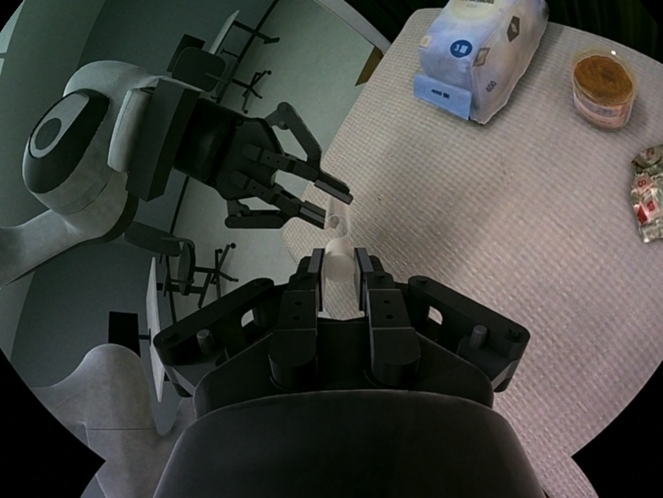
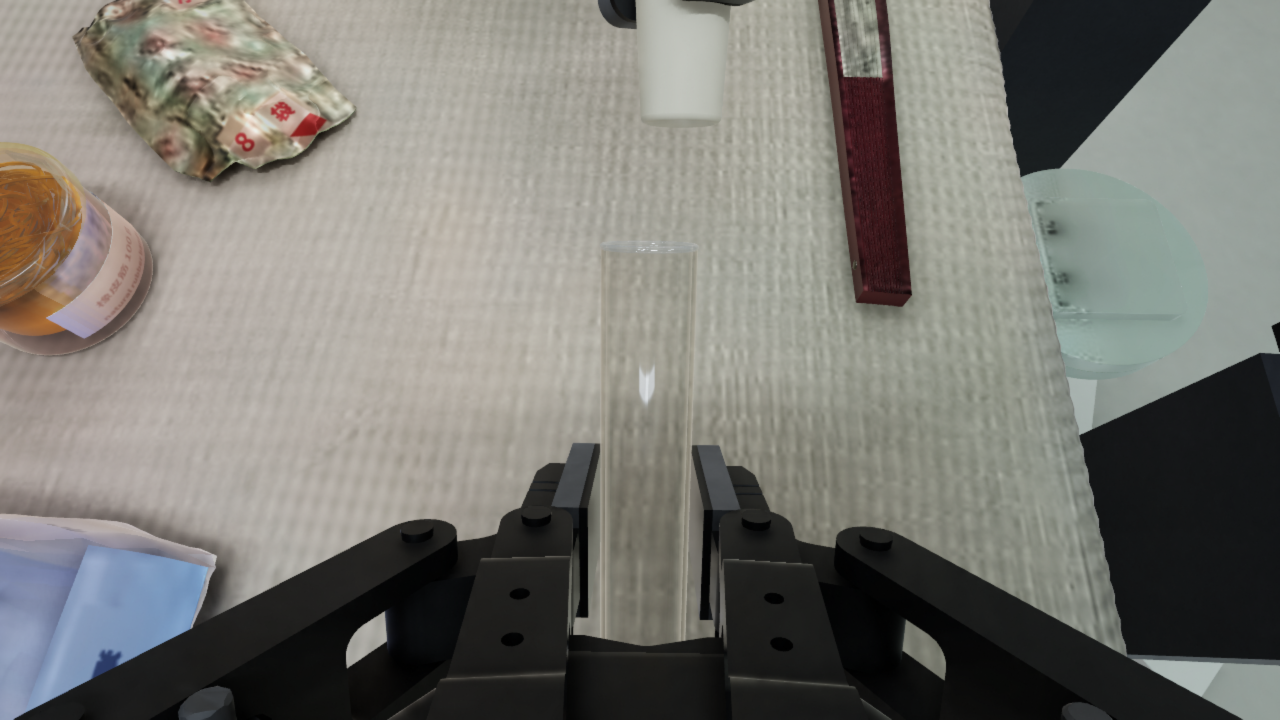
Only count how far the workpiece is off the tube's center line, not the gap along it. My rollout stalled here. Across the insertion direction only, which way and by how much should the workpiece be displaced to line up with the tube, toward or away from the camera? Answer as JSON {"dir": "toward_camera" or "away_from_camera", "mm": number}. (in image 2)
{"dir": "toward_camera", "mm": 4}
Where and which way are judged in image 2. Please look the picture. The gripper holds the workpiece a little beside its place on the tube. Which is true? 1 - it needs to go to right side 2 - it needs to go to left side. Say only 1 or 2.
2
